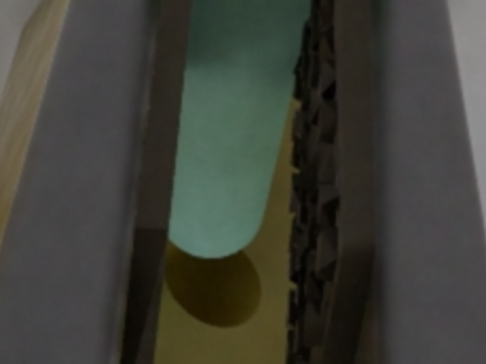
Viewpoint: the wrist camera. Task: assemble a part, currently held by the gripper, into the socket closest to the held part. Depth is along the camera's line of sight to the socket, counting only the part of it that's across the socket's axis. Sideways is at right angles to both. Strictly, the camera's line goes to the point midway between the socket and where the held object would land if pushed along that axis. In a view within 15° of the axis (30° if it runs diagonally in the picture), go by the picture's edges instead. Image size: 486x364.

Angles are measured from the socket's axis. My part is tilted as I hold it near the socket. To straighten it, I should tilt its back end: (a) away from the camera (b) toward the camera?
a
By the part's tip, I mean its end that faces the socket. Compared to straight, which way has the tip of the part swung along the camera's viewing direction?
Away from the camera
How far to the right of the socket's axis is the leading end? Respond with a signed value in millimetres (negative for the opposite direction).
-5
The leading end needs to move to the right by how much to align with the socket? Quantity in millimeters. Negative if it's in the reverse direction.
5
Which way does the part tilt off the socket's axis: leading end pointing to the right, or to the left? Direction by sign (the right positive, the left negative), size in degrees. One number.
10
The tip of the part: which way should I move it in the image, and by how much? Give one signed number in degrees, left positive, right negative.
10°
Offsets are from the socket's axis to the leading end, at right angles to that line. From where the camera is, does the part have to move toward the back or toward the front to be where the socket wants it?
front
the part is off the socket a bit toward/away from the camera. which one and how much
away, 1 mm
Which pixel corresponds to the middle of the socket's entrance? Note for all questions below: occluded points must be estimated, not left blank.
[212, 278]
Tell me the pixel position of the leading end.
[210, 209]
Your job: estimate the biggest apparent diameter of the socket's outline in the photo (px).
111 px
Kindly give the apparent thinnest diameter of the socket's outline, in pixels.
83 px
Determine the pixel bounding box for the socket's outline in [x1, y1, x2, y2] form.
[162, 230, 261, 327]
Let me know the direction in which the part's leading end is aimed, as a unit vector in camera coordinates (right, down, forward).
[-0.16, 0.49, 0.86]
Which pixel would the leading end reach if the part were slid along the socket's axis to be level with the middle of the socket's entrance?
[184, 239]
